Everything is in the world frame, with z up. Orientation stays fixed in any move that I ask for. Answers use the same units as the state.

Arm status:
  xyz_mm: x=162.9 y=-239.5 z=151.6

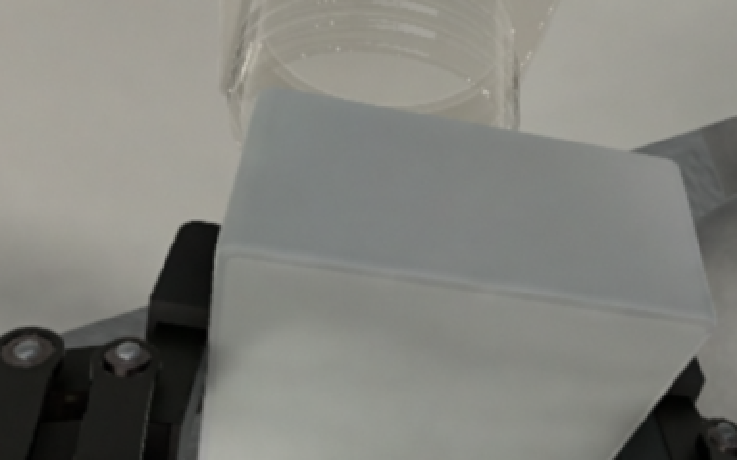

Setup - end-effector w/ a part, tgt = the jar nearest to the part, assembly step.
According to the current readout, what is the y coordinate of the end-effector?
-239.5

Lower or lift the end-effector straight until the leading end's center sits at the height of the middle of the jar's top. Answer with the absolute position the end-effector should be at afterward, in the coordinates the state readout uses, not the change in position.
x=162.9 y=-239.5 z=132.8
